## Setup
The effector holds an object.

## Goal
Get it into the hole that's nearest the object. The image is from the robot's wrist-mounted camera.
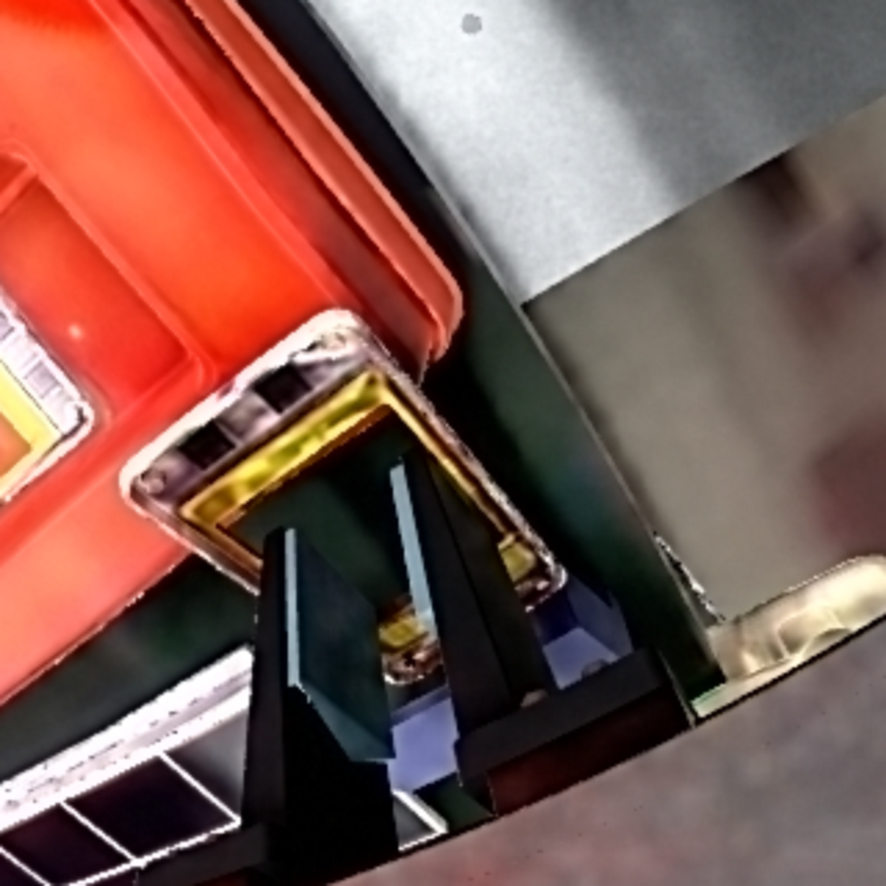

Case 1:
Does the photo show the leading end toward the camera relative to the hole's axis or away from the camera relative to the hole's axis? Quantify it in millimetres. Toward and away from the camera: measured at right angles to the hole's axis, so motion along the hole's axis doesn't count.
Toward, 14 mm

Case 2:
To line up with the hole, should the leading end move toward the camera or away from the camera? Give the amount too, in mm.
Away, 14 mm

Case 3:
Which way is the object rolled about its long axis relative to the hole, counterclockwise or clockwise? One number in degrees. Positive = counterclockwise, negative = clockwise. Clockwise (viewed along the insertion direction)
7

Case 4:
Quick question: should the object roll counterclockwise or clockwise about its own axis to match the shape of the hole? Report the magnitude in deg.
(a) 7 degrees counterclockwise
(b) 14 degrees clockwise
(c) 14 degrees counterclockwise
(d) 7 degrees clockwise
d

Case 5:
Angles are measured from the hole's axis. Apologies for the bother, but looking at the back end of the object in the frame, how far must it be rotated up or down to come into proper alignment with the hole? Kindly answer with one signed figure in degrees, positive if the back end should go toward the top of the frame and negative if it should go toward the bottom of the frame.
-5°

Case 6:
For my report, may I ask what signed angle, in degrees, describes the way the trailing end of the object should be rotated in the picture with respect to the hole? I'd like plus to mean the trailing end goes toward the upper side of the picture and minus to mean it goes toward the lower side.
-5°
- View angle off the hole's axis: 38 degrees
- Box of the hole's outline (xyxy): [348, 612, 522, 731]
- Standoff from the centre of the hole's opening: 10 mm

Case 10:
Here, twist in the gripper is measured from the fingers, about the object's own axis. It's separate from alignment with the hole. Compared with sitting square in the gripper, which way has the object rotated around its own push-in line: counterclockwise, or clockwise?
It has rotated counterclockwise, by 6 degrees.

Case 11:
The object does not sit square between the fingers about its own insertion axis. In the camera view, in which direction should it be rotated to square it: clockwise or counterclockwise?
Clockwise

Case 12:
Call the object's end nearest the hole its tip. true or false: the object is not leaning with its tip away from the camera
false

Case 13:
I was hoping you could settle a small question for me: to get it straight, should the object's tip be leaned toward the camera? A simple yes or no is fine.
Yes
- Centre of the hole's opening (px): x=431, y=675
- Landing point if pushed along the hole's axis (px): x=502, y=643
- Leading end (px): x=482, y=630
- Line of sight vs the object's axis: 34 degrees
